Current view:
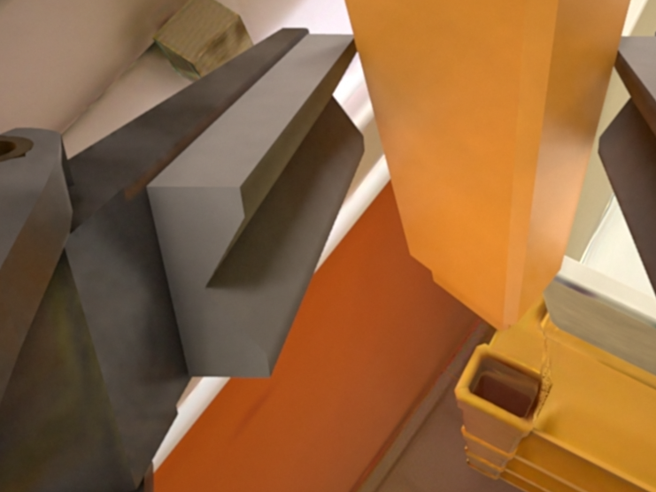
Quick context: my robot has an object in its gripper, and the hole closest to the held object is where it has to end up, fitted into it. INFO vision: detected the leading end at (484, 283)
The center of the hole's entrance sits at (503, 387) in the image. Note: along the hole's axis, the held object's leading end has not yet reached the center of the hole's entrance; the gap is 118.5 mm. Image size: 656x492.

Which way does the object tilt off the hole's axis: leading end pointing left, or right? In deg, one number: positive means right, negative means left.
1
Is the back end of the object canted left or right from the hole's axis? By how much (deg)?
left, 1°
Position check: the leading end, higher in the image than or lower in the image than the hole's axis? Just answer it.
higher
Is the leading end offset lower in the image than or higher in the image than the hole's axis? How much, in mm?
higher, 9.4 mm
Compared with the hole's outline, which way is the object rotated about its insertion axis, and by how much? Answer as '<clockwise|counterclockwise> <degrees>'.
clockwise 12
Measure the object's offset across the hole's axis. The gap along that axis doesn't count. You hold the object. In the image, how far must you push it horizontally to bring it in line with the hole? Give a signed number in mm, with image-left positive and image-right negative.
-10.2 mm
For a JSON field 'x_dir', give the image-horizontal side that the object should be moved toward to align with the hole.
right
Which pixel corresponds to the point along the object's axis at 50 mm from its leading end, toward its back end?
(483, 200)
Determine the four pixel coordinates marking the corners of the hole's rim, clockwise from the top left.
(484, 354), (541, 383), (524, 420), (465, 391)
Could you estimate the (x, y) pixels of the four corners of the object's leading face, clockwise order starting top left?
(465, 234), (540, 289), (504, 334), (428, 276)
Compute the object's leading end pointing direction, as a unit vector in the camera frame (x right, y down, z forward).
[0.01, 0.39, 0.92]
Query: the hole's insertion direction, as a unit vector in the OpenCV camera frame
[-0.01, 0.34, 0.94]
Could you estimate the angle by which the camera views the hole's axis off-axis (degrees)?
9°
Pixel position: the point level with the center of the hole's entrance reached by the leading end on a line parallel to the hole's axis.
(479, 365)
